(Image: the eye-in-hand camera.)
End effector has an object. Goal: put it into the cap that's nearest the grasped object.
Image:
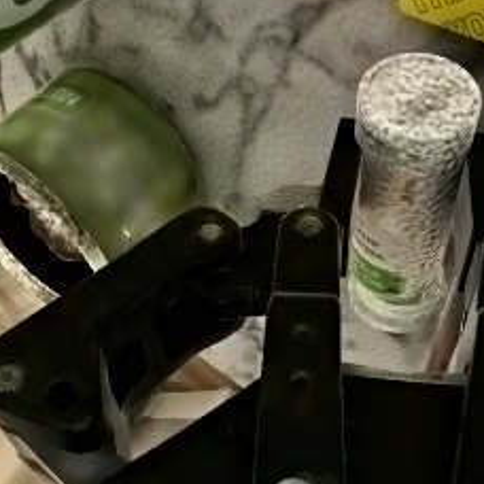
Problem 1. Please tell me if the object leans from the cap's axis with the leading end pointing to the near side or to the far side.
far side
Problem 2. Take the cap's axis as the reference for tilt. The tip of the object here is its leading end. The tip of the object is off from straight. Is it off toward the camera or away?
away
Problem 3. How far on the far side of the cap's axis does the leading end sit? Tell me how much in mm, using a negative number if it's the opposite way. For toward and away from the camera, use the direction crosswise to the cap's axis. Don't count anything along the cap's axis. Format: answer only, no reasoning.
-2.8
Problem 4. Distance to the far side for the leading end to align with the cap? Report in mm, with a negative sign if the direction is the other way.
2.8
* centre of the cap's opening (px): (401, 272)
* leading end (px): (393, 271)
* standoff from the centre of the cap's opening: 3.0 mm
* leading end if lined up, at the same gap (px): (402, 266)
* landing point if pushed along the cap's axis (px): (392, 276)
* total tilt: 11 degrees
